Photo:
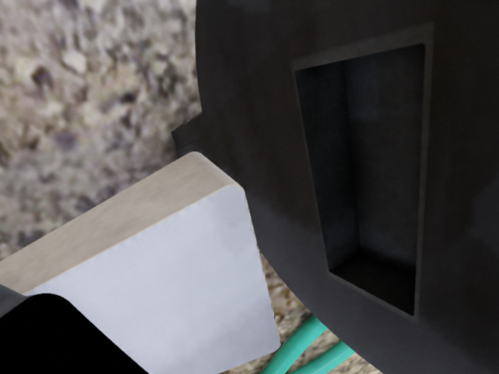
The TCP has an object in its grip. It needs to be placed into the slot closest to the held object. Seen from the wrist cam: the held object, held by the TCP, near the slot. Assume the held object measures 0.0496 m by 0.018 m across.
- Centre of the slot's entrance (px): (358, 202)
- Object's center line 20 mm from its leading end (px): (165, 298)
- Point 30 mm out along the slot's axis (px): (235, 275)
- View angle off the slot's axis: 55°
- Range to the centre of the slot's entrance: 8.2 cm
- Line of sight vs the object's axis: 79°
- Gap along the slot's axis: 26.1 mm
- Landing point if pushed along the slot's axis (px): (354, 195)
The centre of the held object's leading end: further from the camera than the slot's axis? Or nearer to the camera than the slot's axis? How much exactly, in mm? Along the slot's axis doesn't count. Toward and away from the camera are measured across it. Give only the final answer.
0.4 mm nearer
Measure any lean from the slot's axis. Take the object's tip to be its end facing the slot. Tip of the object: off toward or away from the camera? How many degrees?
Toward, 6°
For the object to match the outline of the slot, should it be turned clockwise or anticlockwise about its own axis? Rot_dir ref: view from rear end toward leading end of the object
Anticlockwise
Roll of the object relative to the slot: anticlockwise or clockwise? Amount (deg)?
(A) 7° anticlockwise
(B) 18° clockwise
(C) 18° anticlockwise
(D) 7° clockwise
D
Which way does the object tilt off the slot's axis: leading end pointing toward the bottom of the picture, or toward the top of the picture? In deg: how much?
6° down
